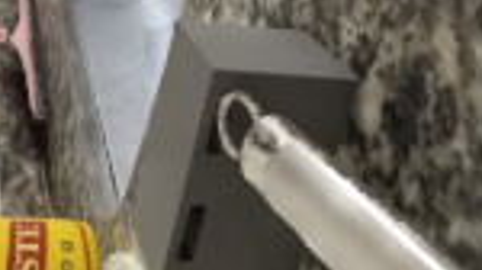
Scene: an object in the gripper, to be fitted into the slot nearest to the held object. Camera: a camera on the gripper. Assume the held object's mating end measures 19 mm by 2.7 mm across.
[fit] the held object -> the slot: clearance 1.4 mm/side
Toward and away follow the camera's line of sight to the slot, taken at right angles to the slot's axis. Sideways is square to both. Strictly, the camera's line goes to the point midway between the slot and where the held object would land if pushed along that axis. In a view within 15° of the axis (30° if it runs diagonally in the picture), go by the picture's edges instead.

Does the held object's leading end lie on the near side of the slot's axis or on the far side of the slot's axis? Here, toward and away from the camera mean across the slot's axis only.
near side

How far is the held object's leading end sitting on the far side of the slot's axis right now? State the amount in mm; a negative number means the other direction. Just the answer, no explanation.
-5.0
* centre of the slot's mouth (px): [220, 123]
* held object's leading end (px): [220, 107]
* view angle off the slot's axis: 36 degrees
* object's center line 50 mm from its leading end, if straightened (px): [289, 207]
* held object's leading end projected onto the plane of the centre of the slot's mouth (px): [220, 106]
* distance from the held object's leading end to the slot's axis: 5.7 mm
